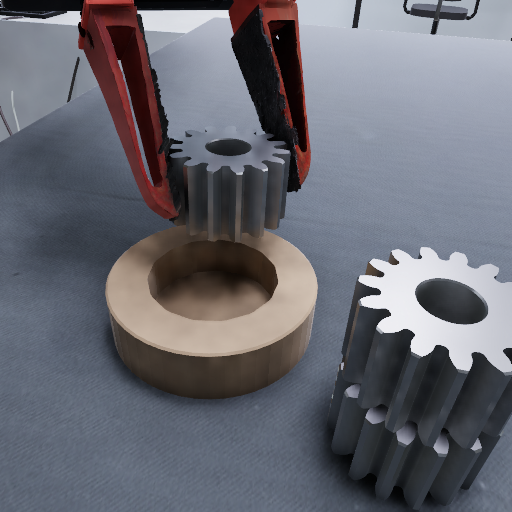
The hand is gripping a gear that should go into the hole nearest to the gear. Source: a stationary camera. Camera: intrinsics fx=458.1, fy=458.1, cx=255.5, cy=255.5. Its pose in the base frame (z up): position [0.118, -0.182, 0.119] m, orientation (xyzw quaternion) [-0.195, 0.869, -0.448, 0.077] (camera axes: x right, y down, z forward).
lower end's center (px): [227, 211]
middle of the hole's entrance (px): [213, 275]
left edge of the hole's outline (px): [147, 276]
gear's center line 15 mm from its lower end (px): [228, 174]
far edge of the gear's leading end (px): [226, 186]
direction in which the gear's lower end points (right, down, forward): [-0.05, 0.82, 0.57]
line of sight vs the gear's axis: 60°

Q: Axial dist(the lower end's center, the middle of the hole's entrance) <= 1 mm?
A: no
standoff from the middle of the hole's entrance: 12.3 mm
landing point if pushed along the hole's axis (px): [227, 239]

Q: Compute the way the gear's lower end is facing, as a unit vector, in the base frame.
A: [0.00, 0.02, -1.00]

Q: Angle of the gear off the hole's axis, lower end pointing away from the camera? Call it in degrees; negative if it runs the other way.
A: -1

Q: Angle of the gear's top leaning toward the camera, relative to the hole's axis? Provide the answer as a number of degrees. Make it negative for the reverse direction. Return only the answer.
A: -1

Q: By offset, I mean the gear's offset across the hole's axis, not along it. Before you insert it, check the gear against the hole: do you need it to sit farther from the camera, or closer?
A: Closer

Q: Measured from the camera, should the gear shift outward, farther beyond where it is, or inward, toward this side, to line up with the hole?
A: Inward

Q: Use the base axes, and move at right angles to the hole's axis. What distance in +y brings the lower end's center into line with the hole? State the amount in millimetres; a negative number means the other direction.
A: 22.3

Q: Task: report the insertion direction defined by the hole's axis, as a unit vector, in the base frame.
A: [0.00, 0.00, -1.00]

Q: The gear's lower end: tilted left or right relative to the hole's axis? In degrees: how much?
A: 1° left

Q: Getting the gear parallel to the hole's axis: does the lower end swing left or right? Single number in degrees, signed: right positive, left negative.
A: 1

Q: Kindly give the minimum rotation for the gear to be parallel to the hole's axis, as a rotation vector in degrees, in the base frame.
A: [-1, 0, 0]
